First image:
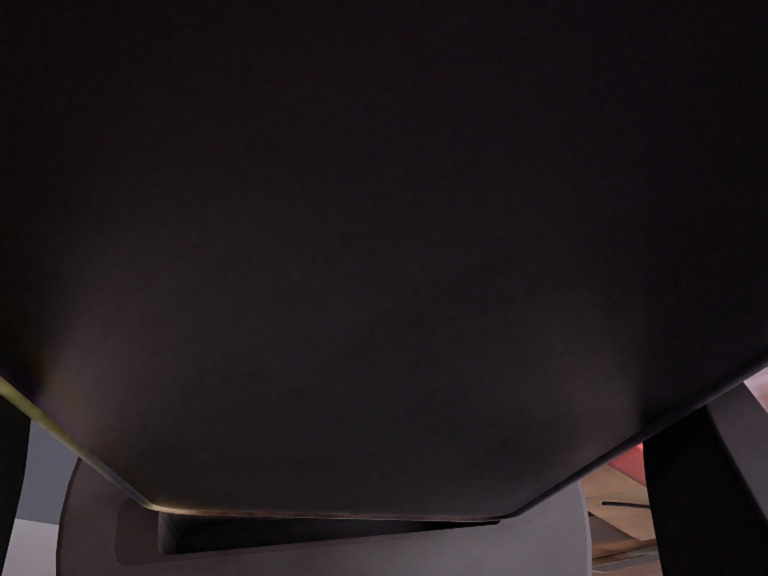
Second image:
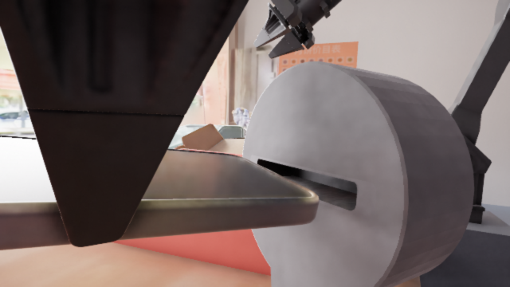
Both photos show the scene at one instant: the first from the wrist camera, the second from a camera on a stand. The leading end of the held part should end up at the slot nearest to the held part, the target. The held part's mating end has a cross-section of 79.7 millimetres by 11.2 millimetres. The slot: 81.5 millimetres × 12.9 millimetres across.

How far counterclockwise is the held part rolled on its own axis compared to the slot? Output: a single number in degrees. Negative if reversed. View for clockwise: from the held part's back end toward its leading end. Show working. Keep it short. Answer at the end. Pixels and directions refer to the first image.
Across its leading end, its midline runs from [181, 490] to [484, 498]
Matched to the slot, that would run from [179, 508] to [483, 481]
So it's rolled about 7° clockwise
Final answer: -7
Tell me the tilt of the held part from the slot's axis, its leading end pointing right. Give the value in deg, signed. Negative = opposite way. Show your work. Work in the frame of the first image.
Leading end at [335, 494]
50 mm back along its center line: [343, 438]
If it were straight, that would be at [350, 408]
The difference has a component of 6.2 px left
At about 6.23 px/mm, that's 6.2 / 6.23 = 1.0 mm
Its back end leans asin(1.0 / 50) = 1° that way, so its leading end points right
Final answer: +1
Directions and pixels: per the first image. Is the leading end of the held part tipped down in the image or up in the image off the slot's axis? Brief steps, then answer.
Leading end at [335, 494]
50 mm back along its center line: [343, 438]
If it were straight, that would be at [350, 408]
The difference has a component of 29.4 px down in the image
At about 5.92 px/mm, that's 29.4 / 5.92 = 5.0 mm
Its back end leans asin(5.0 / 50) = 6° that way, so its leading end points up in the image
Final answer: up
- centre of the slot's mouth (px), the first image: [334, 511]
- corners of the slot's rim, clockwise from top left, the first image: [159, 499], [493, 471], [503, 523], [156, 556]
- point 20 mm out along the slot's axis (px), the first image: [338, 487]
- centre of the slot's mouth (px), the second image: [295, 179]
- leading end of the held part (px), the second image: [272, 181]
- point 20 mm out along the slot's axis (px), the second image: [265, 182]
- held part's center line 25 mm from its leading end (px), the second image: [230, 180]
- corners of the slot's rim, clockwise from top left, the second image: [257, 158], [357, 183], [355, 212], [256, 177]
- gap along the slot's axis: 15.6 mm
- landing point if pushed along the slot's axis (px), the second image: [296, 179]
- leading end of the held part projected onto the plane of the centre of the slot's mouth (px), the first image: [332, 512]
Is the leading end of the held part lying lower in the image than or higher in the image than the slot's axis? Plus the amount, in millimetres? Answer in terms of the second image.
higher, 0.1 mm
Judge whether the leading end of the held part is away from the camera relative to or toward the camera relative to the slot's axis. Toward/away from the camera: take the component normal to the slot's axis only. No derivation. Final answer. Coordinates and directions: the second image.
toward
